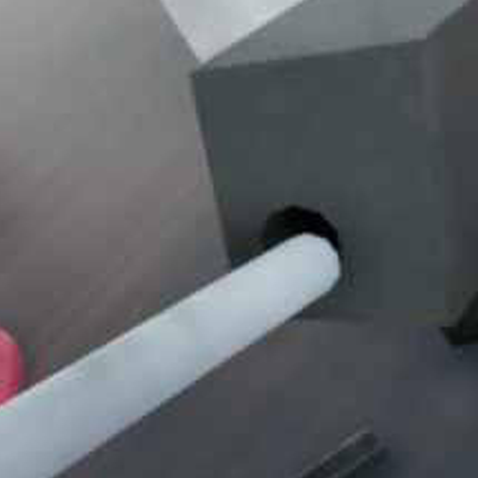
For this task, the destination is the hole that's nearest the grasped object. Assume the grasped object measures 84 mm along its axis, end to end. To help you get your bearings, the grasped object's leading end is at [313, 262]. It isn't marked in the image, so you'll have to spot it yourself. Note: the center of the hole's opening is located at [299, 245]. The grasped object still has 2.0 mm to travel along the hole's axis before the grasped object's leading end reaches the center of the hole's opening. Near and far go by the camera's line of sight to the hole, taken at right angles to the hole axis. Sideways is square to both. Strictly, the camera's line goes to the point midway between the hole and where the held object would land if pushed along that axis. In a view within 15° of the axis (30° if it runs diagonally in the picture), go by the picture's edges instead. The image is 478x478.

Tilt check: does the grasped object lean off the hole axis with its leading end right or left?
right
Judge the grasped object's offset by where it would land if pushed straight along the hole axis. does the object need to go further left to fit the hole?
yes
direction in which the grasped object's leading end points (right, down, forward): [0.67, -0.38, 0.64]
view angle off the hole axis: 35.3°
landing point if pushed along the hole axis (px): [321, 253]
